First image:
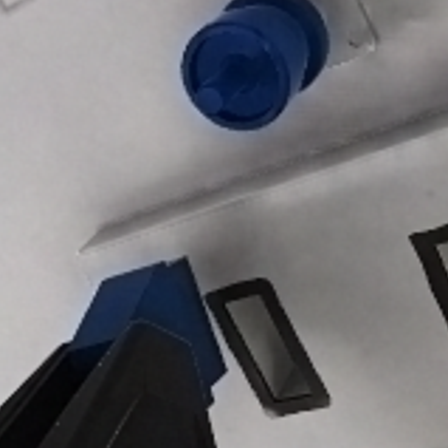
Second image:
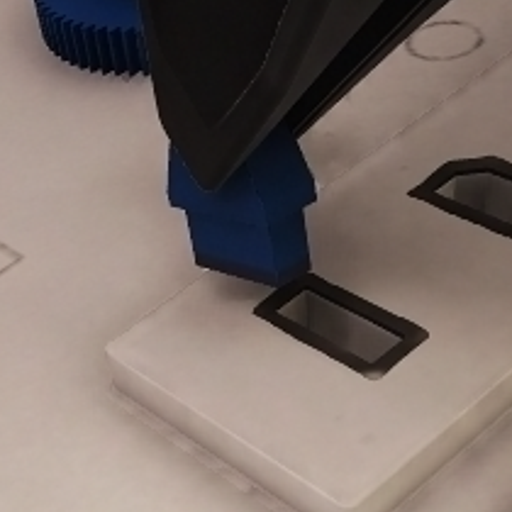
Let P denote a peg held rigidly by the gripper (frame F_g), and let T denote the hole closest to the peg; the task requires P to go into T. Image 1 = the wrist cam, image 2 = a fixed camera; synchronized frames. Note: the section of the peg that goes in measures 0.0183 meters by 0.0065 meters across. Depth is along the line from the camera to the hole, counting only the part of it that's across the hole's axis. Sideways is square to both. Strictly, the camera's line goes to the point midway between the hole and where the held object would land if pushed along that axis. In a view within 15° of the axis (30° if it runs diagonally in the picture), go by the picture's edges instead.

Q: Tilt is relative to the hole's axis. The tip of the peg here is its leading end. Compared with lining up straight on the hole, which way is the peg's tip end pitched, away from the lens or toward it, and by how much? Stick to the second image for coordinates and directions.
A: Toward the lens, 15°
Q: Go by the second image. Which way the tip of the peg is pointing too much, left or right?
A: It points too much to the right.
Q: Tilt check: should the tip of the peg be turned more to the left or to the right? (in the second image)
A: left
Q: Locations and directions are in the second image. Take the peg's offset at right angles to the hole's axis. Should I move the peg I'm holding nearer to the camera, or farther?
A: I should move it nearer.
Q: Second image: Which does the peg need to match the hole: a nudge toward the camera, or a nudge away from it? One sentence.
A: It needs a nudge toward the camera.
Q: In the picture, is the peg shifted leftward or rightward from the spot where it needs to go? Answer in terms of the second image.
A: It's shifted leftward.
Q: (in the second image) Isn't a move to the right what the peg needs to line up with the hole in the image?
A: Yes
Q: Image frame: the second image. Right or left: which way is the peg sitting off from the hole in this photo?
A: left
